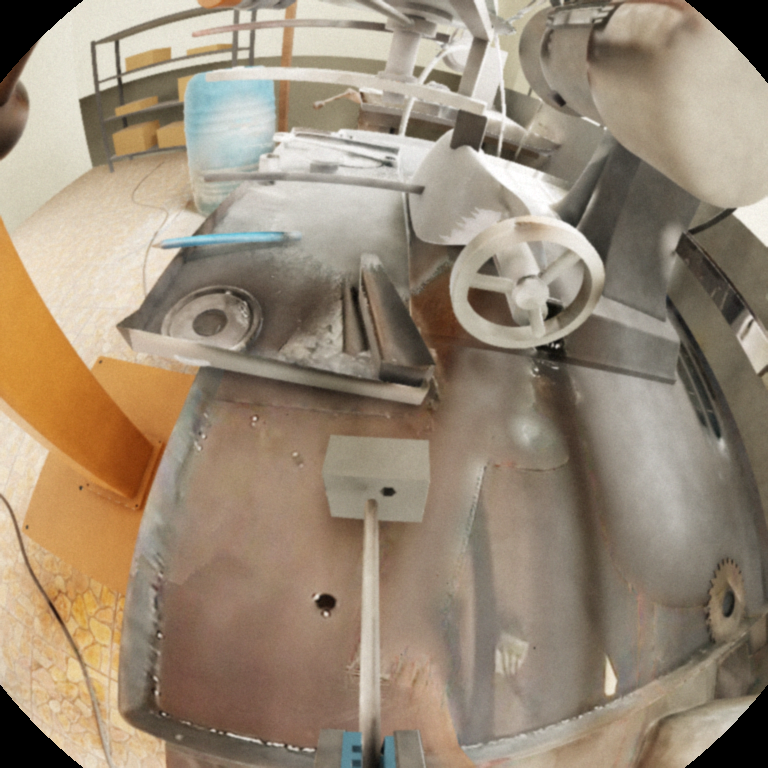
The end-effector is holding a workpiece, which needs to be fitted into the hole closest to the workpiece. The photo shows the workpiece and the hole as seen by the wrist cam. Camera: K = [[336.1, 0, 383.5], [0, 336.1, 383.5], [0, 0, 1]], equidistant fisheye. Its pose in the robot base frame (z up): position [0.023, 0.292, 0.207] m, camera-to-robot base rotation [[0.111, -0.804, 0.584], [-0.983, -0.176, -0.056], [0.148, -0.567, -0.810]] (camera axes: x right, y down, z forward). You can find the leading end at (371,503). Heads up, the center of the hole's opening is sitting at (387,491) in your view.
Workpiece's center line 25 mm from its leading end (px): (370,552)
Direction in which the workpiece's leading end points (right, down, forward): [-0.02, -0.45, 0.89]
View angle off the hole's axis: 56 deg
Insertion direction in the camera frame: [0.07, -0.61, 0.79]
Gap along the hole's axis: 8.6 mm
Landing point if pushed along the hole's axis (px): (373,486)
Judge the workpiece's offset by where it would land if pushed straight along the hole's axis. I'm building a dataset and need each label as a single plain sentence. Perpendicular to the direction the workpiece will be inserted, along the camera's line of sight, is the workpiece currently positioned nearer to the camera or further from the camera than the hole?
It is positioned nearer to the camera.
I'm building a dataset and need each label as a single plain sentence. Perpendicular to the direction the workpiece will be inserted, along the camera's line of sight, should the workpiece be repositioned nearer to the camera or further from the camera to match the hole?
It should be repositioned further from the camera.
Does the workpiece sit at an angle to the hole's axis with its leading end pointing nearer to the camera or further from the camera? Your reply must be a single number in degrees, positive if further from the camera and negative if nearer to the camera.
11
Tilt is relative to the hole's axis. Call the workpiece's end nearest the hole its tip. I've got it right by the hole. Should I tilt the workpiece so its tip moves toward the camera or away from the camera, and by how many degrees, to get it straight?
Tip toward the camera, 11°
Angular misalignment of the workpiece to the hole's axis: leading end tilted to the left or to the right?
Left
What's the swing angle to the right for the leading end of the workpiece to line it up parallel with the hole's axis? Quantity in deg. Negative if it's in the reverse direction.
4
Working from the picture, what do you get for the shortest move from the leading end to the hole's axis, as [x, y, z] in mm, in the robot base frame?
[-0.7, -6.8, -2.3]
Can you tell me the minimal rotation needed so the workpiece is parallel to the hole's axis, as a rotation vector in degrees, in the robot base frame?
[-1, -12, -3]
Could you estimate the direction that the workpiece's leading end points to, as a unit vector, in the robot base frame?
[0.88, 0.05, -0.47]
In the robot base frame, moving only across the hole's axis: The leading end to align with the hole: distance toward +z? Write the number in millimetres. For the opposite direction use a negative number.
-2.3
